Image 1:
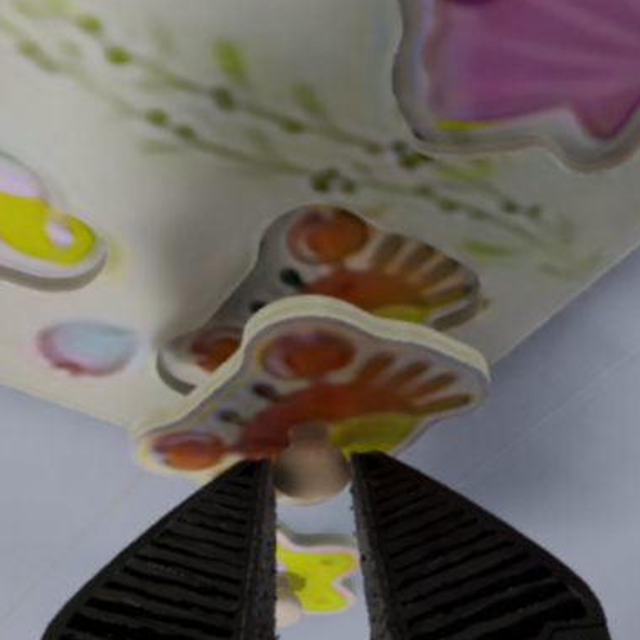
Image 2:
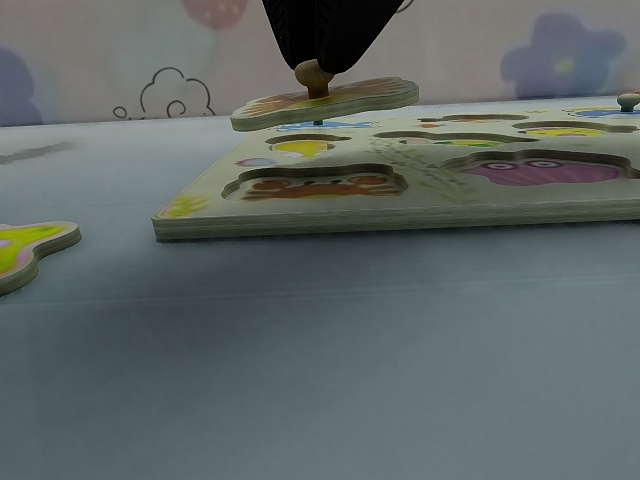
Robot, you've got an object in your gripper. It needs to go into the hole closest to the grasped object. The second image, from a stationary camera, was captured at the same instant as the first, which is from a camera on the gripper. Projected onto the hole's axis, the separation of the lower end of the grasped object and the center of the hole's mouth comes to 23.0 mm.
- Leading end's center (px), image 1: [300, 406]
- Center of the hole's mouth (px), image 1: [313, 335]
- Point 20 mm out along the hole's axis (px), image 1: [318, 418]
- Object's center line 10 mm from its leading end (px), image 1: [303, 458]
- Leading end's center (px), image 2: [323, 107]
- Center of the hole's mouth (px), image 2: [315, 179]
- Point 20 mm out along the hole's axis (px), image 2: [311, 119]
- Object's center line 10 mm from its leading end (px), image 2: [319, 75]
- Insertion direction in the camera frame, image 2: [0.05, 0.92, 0.39]
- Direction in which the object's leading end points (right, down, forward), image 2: [0.16, 0.87, 0.46]
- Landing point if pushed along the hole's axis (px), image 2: [326, 174]
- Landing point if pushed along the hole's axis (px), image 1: [295, 309]
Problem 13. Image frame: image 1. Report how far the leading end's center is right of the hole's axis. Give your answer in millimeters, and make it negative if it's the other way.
-3
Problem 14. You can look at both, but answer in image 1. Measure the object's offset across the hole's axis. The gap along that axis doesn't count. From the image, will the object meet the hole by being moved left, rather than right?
No
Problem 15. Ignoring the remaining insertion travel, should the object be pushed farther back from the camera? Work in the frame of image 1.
Yes.
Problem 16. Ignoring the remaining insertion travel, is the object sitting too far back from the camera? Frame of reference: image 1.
No.
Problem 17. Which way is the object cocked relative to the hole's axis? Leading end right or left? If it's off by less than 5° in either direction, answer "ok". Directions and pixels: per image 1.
ok
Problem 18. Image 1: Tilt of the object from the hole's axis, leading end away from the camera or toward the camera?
Toward
